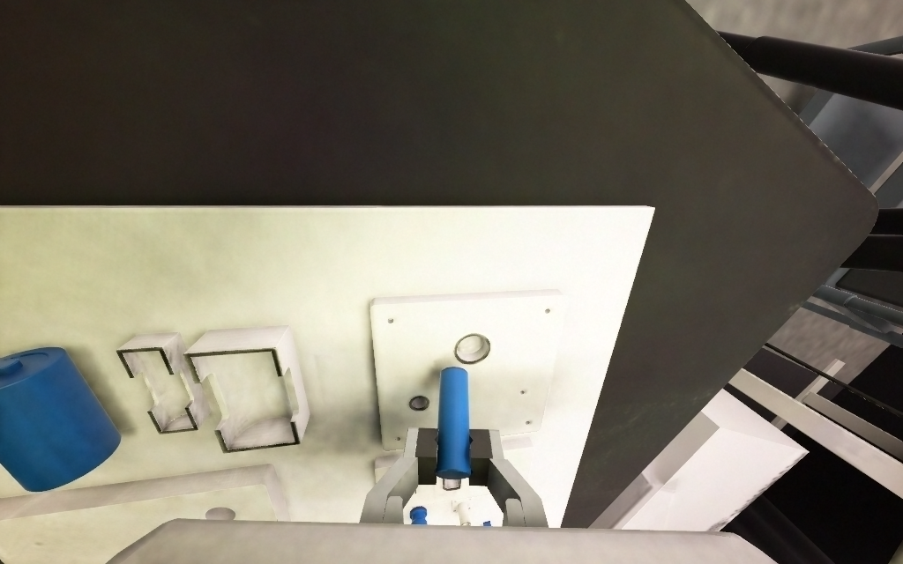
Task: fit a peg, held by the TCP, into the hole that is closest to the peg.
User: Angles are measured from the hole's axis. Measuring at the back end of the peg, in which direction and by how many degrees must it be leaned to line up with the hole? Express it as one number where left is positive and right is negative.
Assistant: -14.7°
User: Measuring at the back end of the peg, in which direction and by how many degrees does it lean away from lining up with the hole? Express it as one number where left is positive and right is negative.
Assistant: +14.7°
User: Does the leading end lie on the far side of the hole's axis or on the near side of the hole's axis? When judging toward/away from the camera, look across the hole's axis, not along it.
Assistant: far side
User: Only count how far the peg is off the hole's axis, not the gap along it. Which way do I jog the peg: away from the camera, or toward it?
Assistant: toward
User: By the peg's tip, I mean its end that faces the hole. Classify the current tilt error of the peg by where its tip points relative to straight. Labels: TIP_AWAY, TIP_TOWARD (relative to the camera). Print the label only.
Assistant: TIP_TOWARD
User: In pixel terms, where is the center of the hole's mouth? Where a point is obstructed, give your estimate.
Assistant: x=472, y=349
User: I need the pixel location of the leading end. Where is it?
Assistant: x=454, y=373
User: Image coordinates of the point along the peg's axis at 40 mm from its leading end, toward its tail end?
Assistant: x=453, y=452
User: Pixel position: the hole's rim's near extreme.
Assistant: x=468, y=336
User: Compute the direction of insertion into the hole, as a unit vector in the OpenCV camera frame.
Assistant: [-0.17, -0.40, 0.90]
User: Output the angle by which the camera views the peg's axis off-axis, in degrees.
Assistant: 61.1°
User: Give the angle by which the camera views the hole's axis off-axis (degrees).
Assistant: 38.9°
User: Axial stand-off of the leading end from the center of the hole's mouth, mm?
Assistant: 11.0 mm
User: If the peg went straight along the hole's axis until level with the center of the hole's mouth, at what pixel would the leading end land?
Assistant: x=450, y=360
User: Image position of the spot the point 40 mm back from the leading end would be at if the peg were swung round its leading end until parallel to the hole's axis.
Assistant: x=469, y=435
